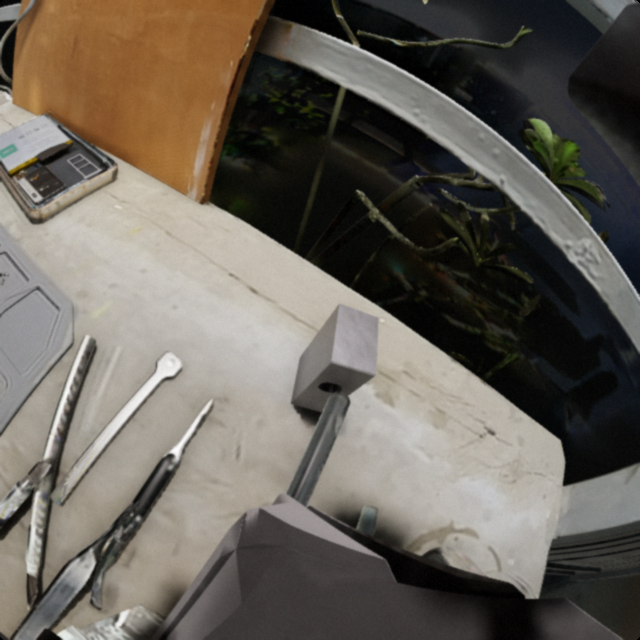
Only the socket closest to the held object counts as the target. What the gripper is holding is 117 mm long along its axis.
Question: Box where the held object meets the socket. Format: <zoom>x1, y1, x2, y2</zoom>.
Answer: <zoom>280, 330, 420, 470</zoom>
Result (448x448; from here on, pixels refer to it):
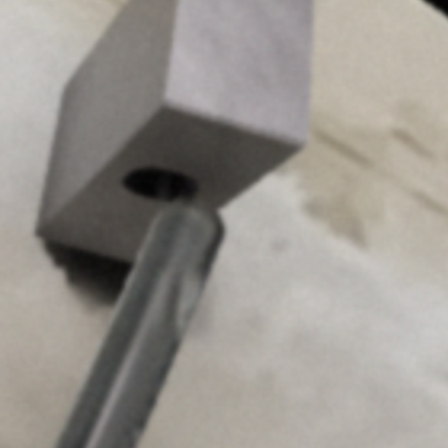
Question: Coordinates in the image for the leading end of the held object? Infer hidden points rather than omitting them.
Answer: (197, 208)
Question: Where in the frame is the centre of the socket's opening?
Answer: (161, 185)
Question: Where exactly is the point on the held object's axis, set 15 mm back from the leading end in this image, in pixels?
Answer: (154, 311)
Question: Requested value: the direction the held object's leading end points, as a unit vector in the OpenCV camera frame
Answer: [0.38, -0.73, 0.57]
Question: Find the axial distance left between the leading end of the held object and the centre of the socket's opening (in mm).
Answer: 4.4 mm
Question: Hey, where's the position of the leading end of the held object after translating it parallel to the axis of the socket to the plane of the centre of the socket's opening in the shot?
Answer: (200, 178)
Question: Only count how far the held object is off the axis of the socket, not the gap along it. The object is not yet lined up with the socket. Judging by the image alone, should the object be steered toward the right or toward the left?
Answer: Toward the left
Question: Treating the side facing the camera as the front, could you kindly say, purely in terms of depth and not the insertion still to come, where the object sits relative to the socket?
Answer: In front of it
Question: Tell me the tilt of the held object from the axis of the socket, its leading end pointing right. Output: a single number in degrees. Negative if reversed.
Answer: 14
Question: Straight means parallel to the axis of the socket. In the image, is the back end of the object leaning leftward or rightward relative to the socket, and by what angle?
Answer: Leftward, 14°
